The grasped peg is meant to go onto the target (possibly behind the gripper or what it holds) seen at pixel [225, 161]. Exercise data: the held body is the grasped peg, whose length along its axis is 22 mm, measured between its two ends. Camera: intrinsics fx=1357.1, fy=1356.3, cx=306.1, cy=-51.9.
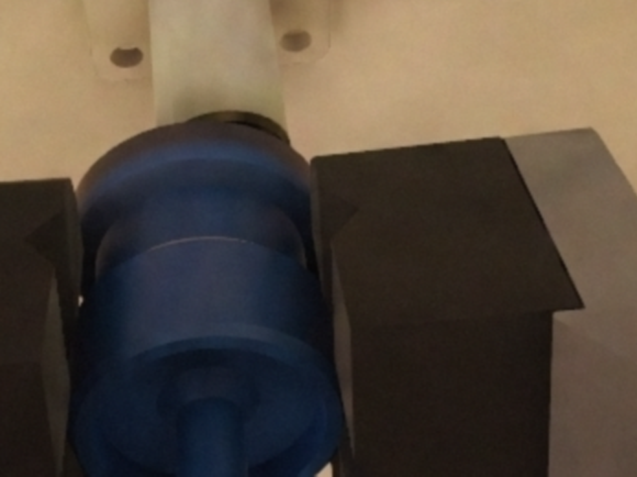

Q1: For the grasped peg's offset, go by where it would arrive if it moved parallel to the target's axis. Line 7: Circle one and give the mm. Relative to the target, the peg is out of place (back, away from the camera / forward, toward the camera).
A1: Forward, toward the camera, 4.0 mm

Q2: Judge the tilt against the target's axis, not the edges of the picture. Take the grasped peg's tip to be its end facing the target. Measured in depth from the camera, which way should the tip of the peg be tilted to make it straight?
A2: Toward the camera

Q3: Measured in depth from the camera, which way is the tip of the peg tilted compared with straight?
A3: Away from the camera

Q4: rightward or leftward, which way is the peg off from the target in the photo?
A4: leftward

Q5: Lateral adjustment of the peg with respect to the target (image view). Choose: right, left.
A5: Right

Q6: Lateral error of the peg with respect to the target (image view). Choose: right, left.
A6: Left
